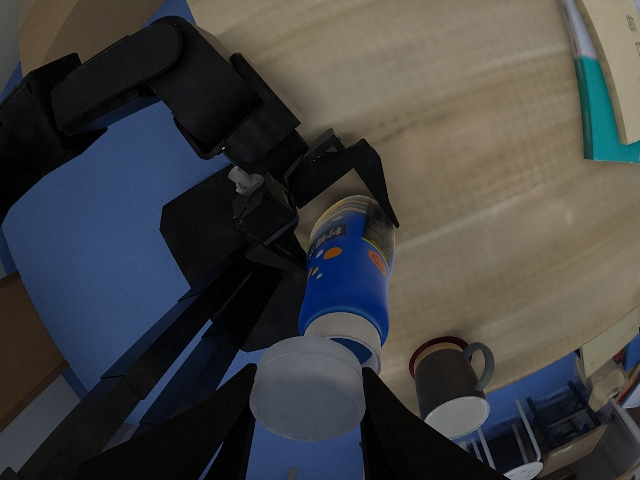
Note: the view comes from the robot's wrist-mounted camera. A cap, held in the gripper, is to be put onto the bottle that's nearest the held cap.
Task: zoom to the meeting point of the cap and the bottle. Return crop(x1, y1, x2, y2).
crop(160, 210, 430, 480)
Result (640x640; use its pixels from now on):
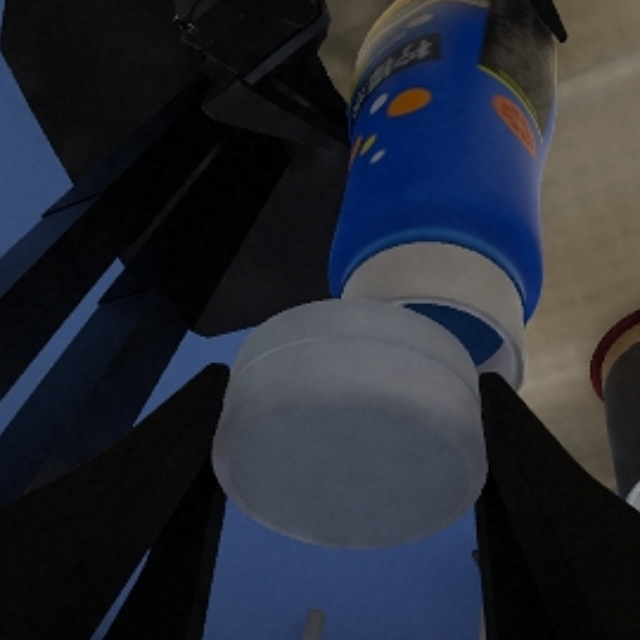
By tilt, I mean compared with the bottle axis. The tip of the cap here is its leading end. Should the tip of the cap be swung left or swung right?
It should be swung right.
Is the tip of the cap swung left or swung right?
It's swung left.
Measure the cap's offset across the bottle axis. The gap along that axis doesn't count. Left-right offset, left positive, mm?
11 mm
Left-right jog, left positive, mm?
-11 mm
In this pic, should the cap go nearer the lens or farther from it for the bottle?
Nearer
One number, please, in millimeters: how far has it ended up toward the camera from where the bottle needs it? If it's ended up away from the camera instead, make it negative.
-2 mm
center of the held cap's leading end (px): (354, 391)
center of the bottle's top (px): (424, 372)
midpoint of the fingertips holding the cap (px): (353, 397)
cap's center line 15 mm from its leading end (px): (349, 458)
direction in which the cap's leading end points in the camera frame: [0.02, -0.31, 0.95]
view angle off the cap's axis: 45 degrees
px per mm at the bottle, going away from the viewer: 4.2
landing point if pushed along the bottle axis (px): (359, 370)
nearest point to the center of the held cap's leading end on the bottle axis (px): (422, 393)
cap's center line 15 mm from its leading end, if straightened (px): (338, 457)
